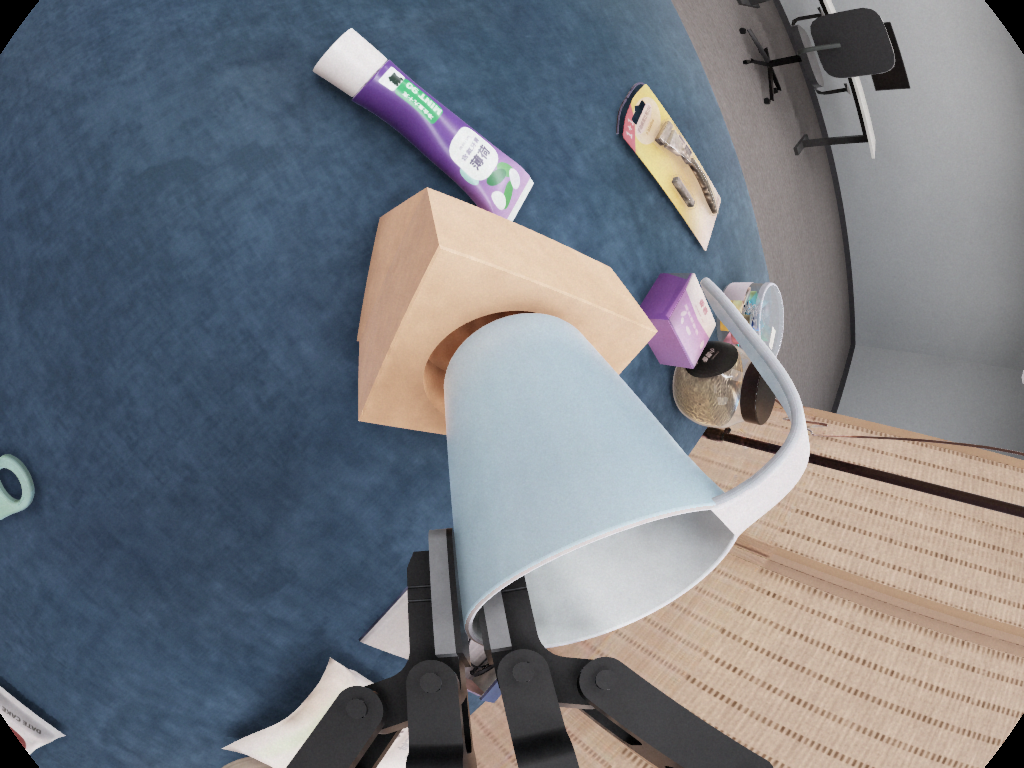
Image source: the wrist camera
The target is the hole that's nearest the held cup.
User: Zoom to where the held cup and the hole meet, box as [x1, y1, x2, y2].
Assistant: [190, 170, 720, 700]
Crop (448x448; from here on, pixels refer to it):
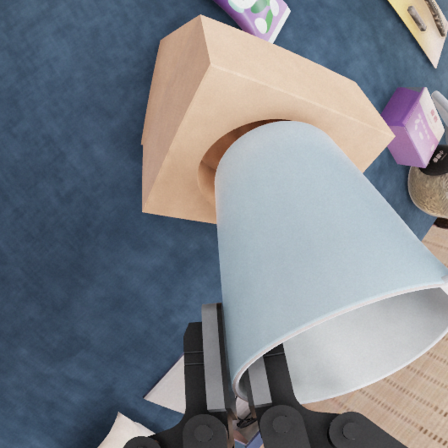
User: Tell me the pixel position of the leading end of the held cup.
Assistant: [278, 175]
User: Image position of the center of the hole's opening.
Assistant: [264, 172]
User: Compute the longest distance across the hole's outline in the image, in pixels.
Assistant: 133
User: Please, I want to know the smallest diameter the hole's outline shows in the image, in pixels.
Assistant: 90
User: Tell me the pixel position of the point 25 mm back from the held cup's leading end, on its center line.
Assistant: [291, 208]
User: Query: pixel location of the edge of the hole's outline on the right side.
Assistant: [326, 151]
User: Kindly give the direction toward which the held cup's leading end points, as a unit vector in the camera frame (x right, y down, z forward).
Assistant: [-0.23, -0.60, 0.76]
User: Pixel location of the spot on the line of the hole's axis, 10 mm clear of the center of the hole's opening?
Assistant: [268, 186]
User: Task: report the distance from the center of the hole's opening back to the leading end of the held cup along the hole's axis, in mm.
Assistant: 8
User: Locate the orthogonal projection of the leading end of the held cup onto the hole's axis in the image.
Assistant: [267, 184]
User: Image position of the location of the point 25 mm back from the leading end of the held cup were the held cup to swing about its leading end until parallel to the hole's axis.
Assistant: [291, 214]
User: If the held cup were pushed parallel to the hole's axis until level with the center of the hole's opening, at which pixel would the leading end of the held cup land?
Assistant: [274, 164]
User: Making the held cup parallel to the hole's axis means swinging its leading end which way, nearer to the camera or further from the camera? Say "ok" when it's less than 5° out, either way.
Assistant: nearer
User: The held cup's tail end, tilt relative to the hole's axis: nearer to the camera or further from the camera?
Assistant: nearer
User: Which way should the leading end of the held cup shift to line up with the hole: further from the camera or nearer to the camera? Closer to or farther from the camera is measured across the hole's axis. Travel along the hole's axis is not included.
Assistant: further
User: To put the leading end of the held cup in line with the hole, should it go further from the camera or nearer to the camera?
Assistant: further
